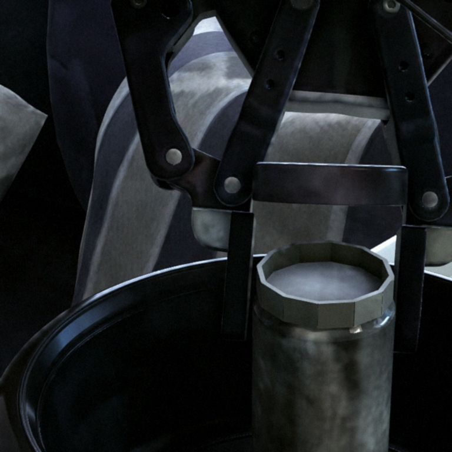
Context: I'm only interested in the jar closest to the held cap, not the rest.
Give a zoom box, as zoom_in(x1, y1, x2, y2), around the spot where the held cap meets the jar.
zoom_in(212, 120, 452, 360)
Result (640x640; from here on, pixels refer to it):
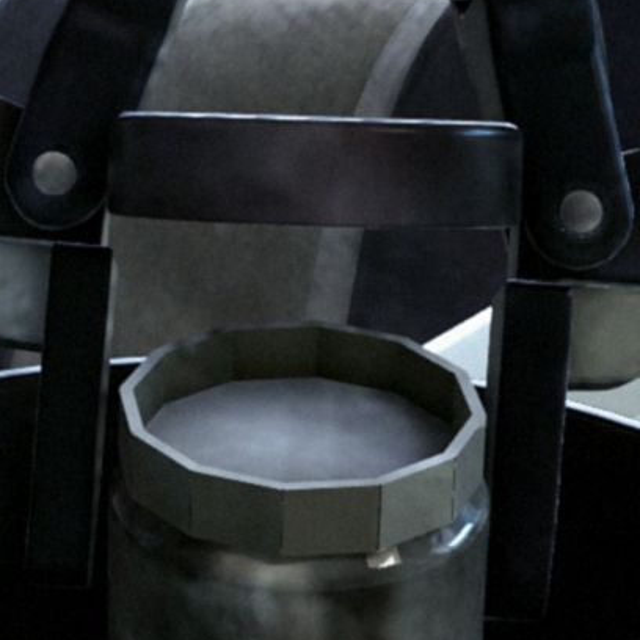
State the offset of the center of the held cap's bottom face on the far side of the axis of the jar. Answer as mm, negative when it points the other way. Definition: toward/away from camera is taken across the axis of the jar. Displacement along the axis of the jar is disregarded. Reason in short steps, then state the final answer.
Lower end at (313, 220), jar at (301, 401)
Gap along the axis ≈ 12.9 mm
Pushed straight on, it lands at (309, 326)
Its miss has a component of 75.4 px away from the camera
Scale that way ≈ 4.24 px/mm
Offset = 75.4 / 4.24 = 17.8 mm
Answer: 17.8
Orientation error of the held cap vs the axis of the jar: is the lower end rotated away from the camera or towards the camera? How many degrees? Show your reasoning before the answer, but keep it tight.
If it were straight, the held cap would be seen about 65° from end-on
It's seen about 88° from end-on
Its top leans 88 - 65 = 23° away from the camera, so its lower end points towards the camera
Answer: Towards, 23°
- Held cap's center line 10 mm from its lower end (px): (315, 127)
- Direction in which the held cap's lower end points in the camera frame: [-0.03, 1.00, 0.05]
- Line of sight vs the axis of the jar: 62°
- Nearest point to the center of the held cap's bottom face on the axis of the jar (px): (305, 292)
